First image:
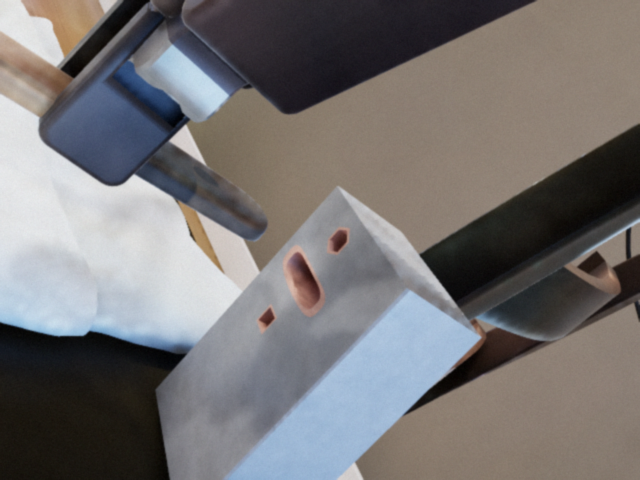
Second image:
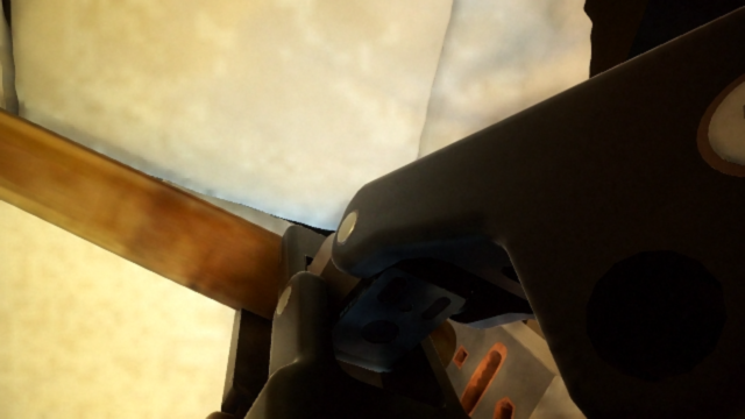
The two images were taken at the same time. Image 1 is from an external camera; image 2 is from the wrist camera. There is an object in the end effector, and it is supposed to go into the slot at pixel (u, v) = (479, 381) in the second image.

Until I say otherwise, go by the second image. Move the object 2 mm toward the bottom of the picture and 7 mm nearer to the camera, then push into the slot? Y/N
No. That move goes the wrong way. Move the object 2 mm toward the bottom of the picture and 7 mm further from the camera. Then push it straight in.
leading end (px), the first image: [258, 224]
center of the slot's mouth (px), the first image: [301, 280]
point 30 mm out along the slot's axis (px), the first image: [219, 231]
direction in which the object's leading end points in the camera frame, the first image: [0.70, 0.45, 0.55]
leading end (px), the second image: [445, 358]
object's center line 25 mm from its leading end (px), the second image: [376, 327]
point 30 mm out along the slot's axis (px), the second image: [406, 349]
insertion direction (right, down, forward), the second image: [0.85, 0.45, 0.28]
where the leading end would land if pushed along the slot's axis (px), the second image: [495, 380]
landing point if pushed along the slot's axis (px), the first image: [310, 257]
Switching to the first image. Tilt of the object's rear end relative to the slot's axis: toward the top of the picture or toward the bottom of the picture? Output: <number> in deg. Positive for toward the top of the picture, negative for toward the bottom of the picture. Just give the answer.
0
